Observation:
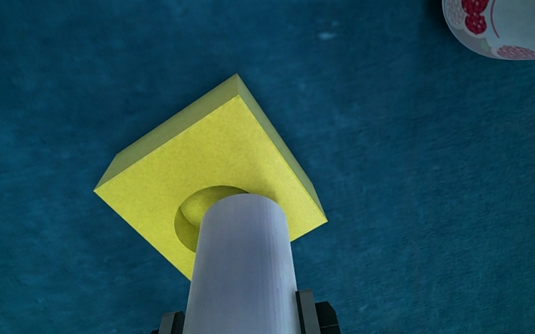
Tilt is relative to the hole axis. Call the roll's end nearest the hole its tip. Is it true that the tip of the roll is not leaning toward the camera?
No

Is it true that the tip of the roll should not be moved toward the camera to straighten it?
Yes

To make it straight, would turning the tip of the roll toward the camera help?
No

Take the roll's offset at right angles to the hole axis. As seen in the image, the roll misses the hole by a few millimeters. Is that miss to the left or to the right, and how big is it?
To the right, 13.2 mm

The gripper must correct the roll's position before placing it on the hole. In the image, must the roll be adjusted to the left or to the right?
To the left

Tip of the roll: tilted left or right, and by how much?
Right by 3°

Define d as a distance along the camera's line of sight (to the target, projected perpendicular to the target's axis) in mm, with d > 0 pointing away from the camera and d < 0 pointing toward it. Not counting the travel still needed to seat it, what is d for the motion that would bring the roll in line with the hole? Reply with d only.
4.9

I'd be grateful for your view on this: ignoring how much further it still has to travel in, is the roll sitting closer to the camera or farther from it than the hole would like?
closer
